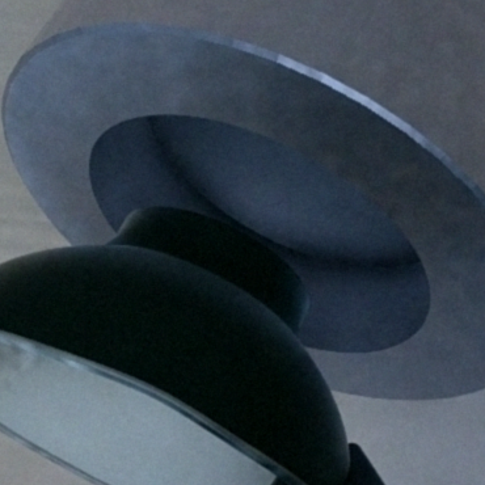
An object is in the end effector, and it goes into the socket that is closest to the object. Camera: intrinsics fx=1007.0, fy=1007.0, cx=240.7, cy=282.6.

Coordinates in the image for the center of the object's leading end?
(215, 268)
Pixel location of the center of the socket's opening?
(252, 247)
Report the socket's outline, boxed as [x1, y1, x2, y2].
[89, 114, 429, 352]
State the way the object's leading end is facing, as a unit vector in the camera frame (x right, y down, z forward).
[0.40, -0.83, 0.39]
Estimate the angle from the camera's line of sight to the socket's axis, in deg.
61.5 degrees
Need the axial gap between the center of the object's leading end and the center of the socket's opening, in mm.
9.3 mm
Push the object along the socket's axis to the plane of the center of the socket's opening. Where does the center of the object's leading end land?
(238, 225)
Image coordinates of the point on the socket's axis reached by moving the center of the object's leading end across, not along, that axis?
(230, 289)
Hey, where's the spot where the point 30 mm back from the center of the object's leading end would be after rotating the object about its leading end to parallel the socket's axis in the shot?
(132, 421)
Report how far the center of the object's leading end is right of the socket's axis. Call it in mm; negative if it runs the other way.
-4.0
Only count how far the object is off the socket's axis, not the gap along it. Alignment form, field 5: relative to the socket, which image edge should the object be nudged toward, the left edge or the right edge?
Right edge
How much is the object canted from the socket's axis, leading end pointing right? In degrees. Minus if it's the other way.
-1.8
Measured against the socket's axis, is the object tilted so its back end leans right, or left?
right
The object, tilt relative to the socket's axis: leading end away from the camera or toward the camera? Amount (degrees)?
toward, 3.1 degrees
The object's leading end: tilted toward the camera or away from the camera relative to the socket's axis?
toward
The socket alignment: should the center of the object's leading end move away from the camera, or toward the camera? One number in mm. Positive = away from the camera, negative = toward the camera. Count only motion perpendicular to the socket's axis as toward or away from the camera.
+4.6
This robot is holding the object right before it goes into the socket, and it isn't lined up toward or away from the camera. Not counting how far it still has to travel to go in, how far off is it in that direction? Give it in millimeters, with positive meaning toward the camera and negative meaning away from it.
+4.6 mm
